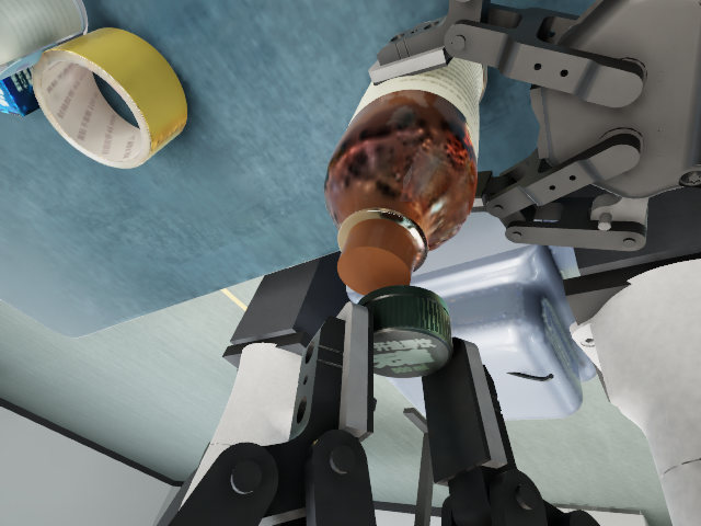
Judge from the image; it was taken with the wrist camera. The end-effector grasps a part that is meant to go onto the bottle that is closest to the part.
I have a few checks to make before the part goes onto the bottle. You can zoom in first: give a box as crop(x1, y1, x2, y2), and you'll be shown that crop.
crop(290, 170, 530, 410)
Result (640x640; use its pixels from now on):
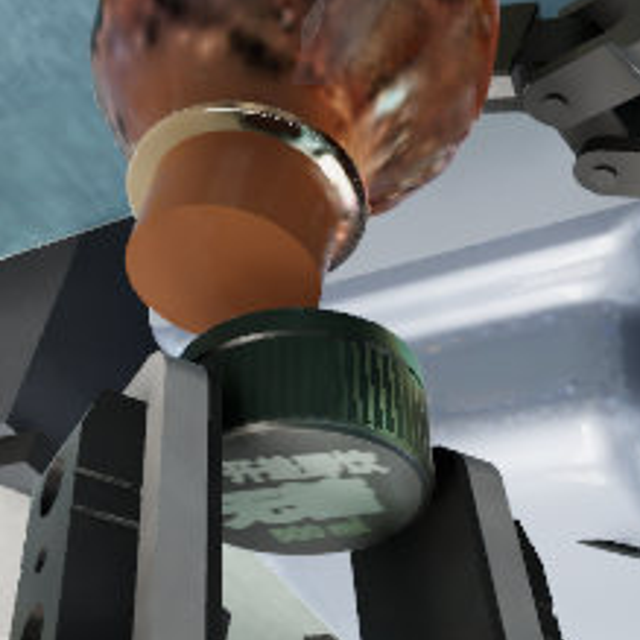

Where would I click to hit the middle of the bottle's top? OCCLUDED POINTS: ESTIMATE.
(221, 279)

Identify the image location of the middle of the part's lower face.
(294, 384)

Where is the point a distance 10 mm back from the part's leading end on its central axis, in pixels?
(297, 455)

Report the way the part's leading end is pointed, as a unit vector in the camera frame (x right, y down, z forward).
[0.06, -0.73, 0.68]

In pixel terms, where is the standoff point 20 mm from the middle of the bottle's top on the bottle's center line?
(187, 408)

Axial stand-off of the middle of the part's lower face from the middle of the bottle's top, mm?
8.3 mm

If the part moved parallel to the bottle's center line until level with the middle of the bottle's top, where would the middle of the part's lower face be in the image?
(304, 333)

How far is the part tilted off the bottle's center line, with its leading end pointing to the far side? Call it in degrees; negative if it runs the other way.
0

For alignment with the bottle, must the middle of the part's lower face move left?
yes

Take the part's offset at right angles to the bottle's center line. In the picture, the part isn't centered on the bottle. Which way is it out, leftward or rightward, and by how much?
Rightward, 11.7 mm

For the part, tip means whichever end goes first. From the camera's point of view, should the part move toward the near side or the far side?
Toward the near side.

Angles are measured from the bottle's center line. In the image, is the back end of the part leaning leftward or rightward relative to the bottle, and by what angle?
Rightward, 10°

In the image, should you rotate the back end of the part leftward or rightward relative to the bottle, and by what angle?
Leftward, 10°
